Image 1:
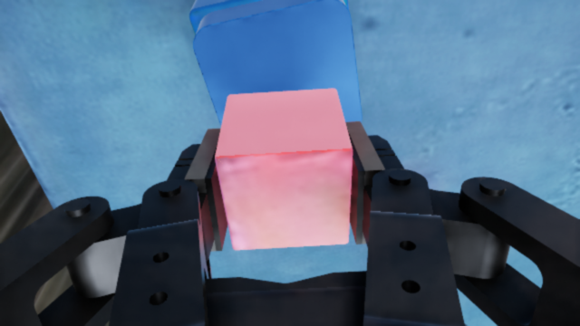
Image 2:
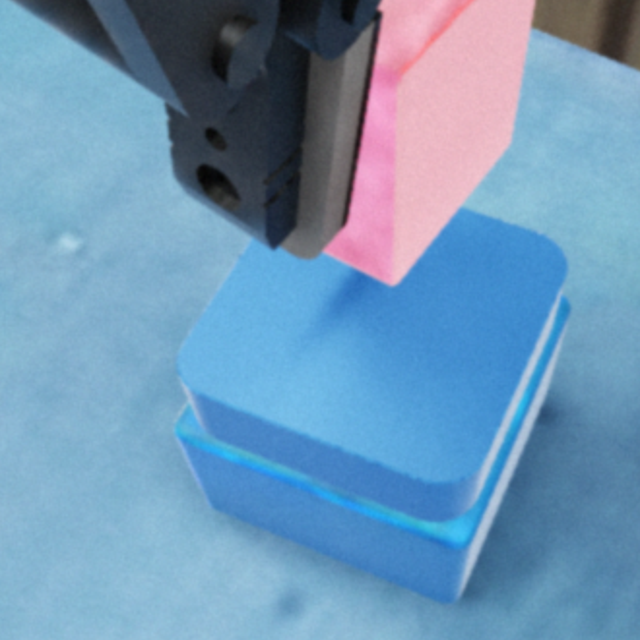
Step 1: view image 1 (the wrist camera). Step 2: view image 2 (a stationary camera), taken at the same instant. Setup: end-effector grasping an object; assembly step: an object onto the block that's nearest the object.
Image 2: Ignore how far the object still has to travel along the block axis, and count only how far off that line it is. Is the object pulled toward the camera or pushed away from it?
pushed

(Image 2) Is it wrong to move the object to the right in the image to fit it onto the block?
No

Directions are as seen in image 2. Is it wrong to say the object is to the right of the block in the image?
Yes

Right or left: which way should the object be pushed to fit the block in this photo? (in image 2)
It should be pushed to the right.

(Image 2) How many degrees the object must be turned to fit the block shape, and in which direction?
9° counterclockwise

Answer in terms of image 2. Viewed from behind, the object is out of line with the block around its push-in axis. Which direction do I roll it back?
Counterclockwise

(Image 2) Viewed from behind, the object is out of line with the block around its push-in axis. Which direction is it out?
Clockwise
